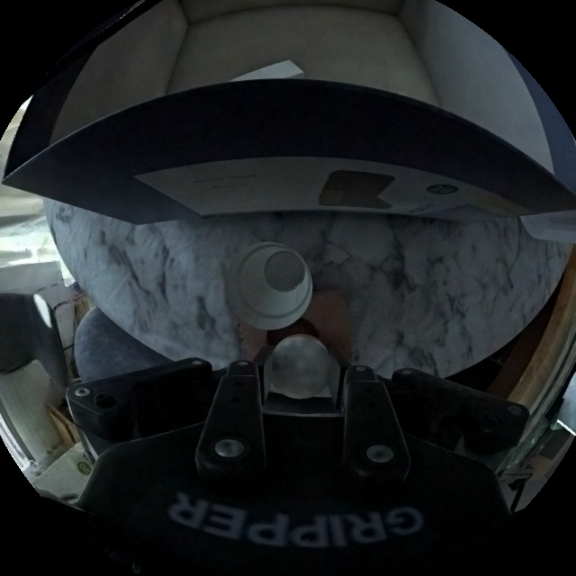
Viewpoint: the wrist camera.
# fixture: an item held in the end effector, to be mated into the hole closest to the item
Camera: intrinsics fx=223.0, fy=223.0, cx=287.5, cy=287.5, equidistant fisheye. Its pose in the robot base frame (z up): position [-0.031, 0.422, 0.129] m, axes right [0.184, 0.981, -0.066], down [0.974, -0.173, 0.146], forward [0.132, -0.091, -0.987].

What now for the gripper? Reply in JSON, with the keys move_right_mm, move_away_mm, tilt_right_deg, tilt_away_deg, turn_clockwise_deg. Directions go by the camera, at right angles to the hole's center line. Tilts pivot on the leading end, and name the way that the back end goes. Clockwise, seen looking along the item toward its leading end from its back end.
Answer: {"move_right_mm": -6.3, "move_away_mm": -8.3, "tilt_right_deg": 0, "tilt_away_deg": 8, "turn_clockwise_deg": 0}
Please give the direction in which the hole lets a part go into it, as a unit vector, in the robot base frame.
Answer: [0.00, 0.00, -1.00]
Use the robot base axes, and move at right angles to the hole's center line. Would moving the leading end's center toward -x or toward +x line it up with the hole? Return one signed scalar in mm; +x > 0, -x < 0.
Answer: -9.5
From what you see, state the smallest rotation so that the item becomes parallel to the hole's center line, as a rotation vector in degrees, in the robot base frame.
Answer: [2, 8, 0]
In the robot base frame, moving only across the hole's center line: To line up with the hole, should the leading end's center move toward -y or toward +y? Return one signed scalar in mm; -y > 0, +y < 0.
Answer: 4.2
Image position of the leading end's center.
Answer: [300, 362]
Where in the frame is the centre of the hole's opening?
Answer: [292, 342]
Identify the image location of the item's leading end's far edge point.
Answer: [298, 387]
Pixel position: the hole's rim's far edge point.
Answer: [290, 366]
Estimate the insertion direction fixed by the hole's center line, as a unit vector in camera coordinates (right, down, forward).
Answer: [0.07, -0.15, 0.99]
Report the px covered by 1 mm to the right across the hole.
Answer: 1.5
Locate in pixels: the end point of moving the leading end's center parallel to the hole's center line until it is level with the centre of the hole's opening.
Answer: [300, 354]
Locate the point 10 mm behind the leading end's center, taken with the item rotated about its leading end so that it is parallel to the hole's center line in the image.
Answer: [300, 369]
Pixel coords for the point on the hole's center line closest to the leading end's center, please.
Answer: [291, 349]
